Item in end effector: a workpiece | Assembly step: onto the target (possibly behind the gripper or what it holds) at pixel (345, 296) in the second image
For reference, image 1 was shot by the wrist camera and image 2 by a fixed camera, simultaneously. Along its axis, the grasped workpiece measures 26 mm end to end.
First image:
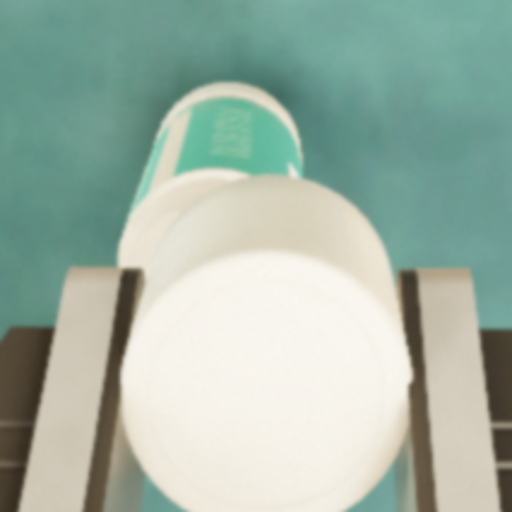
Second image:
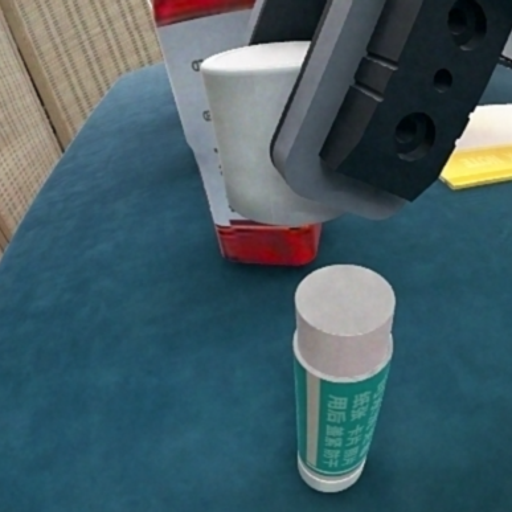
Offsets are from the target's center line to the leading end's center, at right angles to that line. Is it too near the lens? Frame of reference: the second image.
No

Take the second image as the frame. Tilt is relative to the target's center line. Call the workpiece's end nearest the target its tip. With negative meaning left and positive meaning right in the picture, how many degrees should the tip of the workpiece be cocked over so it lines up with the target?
2°

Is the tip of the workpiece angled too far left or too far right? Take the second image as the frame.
Too far left

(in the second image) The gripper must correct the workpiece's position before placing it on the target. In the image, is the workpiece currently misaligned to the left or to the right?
To the left
